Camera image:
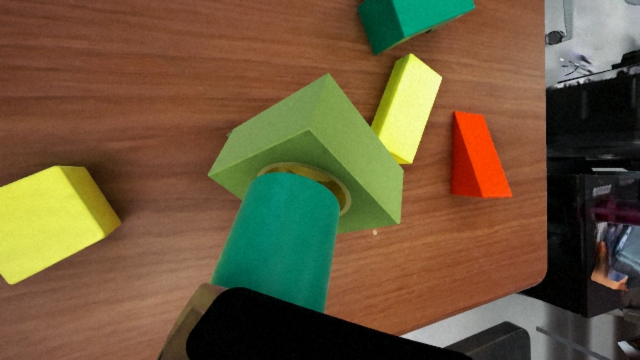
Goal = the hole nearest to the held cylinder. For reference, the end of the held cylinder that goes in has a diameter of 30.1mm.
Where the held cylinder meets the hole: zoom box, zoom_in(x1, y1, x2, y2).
zoom_in(160, 90, 390, 320)
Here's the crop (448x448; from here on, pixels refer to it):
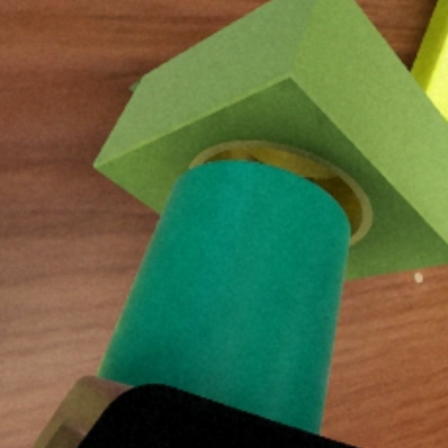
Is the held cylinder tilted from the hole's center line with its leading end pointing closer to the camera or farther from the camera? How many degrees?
1 degree farther
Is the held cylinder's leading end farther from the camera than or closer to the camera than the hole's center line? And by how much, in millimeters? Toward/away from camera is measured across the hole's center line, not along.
7.0 mm closer
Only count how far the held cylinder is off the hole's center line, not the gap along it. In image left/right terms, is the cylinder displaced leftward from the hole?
Yes
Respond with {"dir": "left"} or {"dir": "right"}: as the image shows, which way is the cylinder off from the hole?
{"dir": "left"}
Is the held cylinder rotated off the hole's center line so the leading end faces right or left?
Left
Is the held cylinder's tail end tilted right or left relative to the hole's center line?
Right
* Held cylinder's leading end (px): x=260, y=216
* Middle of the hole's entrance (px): x=278, y=203
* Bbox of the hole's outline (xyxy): [196, 147, 362, 248]
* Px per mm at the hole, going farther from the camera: 3.0
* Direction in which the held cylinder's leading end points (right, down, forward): [0.18, -0.78, 0.60]
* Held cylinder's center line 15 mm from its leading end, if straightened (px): x=233, y=300
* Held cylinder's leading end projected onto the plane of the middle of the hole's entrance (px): x=273, y=178
